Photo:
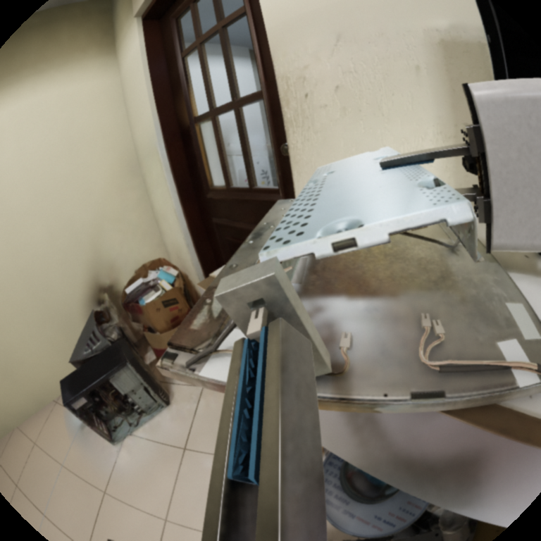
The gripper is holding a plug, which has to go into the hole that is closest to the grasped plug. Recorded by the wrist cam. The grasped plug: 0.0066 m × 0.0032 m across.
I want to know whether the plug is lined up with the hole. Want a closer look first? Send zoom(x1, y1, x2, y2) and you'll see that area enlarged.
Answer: zoom(200, 270, 300, 370)
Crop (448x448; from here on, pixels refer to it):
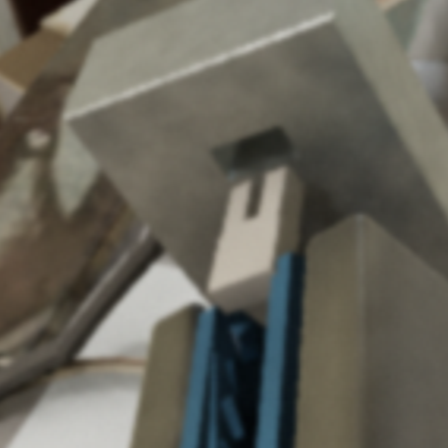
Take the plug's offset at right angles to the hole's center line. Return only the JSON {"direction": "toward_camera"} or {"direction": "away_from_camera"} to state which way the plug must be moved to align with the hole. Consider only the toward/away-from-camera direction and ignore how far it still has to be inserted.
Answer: {"direction": "toward_camera"}
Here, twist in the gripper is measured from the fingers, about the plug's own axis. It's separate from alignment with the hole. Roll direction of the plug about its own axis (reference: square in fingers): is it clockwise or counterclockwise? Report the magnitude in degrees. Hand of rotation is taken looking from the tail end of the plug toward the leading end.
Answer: 8 degrees clockwise
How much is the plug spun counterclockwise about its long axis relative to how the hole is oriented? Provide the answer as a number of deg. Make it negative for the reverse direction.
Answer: 6
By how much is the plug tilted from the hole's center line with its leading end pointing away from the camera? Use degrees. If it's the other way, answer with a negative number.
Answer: 0
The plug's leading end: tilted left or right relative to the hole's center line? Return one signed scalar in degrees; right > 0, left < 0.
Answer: 1
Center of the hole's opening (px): (254, 154)
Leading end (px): (268, 187)
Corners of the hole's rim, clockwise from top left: (207, 150), (280, 125), (301, 157), (230, 181)
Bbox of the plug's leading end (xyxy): [230, 163, 306, 210]
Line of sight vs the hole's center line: 41 degrees
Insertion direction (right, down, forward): [0.07, -0.54, 0.84]
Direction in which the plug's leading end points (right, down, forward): [0.09, -0.53, 0.85]
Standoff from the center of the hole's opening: 2 mm
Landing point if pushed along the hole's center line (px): (270, 172)
